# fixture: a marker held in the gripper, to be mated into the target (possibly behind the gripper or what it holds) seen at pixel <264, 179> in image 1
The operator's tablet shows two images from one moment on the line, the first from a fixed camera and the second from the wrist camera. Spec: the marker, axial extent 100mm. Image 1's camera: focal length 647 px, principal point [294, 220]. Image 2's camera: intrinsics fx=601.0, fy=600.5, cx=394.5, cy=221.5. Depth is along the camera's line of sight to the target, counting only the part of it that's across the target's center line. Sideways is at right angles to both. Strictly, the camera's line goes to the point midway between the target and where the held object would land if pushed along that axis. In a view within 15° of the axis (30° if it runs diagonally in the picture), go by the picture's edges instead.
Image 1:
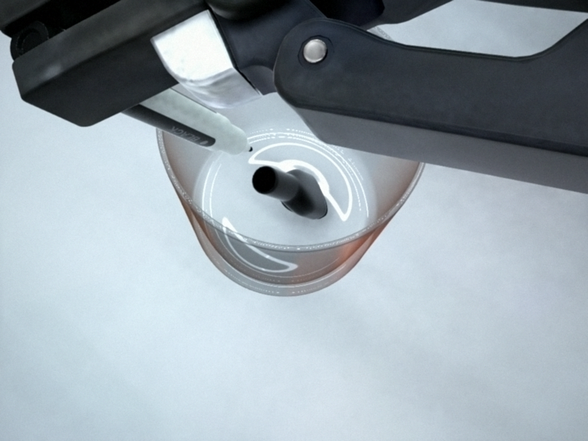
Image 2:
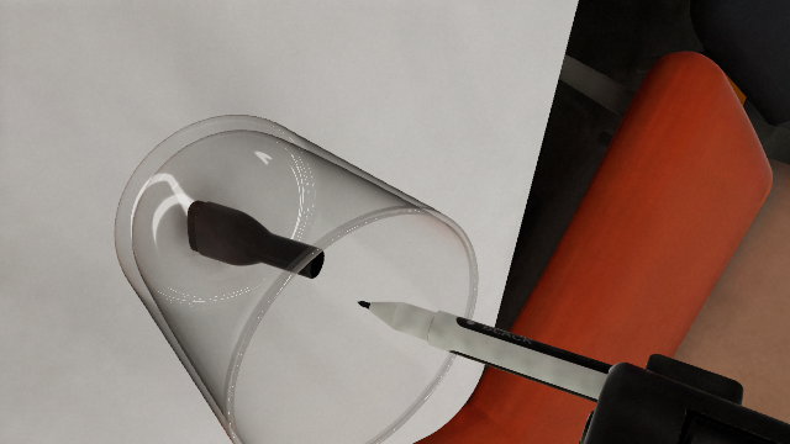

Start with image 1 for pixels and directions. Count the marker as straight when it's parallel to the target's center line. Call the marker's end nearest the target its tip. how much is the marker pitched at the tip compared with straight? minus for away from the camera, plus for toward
-3.7°
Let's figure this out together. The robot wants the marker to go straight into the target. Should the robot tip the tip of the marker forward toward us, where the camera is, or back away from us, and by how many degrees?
Forward toward us, 3.7 degrees.
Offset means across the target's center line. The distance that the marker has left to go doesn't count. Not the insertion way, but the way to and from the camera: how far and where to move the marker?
1.5 mm farther from the camera
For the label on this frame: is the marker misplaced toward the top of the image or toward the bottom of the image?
Top
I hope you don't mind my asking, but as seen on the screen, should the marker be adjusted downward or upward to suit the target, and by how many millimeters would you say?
Downward, 7.8 mm
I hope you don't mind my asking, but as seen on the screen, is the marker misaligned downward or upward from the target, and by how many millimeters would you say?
Upward, 7.8 mm
